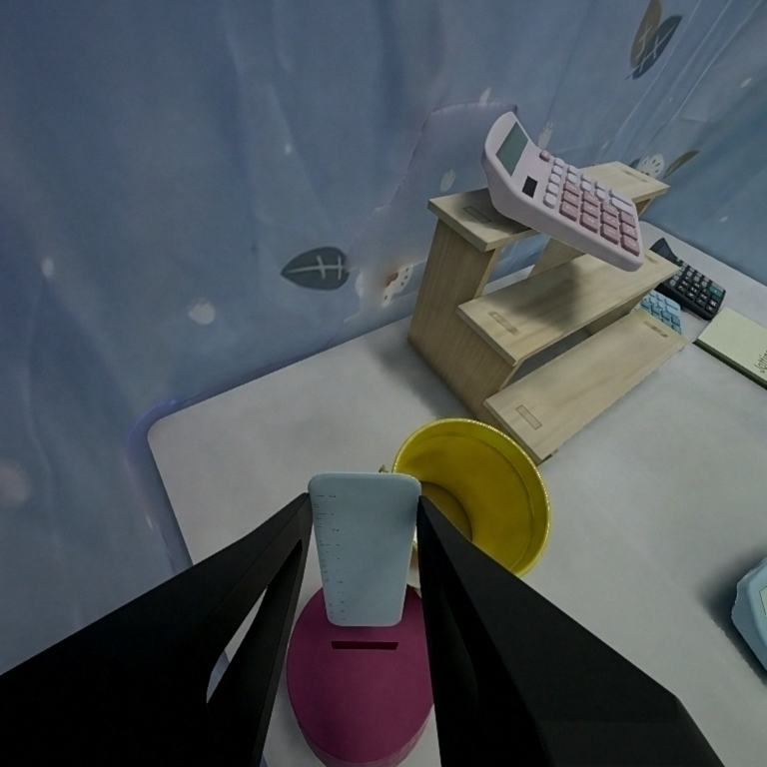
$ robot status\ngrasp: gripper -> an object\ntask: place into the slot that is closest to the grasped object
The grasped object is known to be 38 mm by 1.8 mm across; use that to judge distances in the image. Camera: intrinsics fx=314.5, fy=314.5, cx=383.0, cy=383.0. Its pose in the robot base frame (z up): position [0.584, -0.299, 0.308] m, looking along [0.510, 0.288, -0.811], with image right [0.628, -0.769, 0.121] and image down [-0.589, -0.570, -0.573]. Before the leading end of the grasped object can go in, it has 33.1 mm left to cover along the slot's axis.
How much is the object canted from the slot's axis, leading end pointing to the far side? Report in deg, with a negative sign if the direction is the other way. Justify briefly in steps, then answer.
If it were straight, the object would be seen about 22° from end-on
It's seen about 18° from end-on
Its rear end leans 22 - 18 = 4° to the near side, so its leading end points to the far side
Answer: +4
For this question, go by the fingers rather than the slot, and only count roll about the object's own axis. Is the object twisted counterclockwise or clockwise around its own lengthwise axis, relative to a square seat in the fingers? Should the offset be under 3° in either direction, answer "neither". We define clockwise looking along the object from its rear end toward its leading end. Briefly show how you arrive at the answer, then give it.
Across its leading end, its midline runs from [335, 625] to [393, 625]
Square in the fingers, that would run from [335, 624] to [393, 626]
So it's rolled about 1° counterclockwise
Answer: neither
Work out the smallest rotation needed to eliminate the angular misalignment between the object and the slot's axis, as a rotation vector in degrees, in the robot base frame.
[-3, 2, 0]
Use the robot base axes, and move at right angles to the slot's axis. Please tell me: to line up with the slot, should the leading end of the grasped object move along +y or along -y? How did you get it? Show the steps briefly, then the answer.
Move right ≈ -0.3 mm, along [0.69, -0.72, 0.07]
Move to the far side ≈ 3.0 mm, along [0.68, 0.61, -0.41]
y: -0.3 × -0.72 + 3.0 × 0.61 = 2.0 mm
Answer: +y
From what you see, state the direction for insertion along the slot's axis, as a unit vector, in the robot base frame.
[-0.26, -0.33, -0.91]
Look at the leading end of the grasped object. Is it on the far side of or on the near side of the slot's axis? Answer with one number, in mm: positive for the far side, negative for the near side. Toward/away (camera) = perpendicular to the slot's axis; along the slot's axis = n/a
-3.0
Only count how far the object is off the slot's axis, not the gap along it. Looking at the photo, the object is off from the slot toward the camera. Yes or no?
Yes
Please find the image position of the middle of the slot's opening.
[364, 645]
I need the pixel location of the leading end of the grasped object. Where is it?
[364, 625]
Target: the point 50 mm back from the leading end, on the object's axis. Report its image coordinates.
[364, 580]
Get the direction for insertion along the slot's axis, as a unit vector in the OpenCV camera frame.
[-0.02, 0.86, 0.51]
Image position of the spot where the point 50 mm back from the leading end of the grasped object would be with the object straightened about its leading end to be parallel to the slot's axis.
[362, 573]
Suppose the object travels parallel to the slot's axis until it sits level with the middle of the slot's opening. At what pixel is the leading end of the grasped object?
[365, 651]
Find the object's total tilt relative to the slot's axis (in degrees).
3°
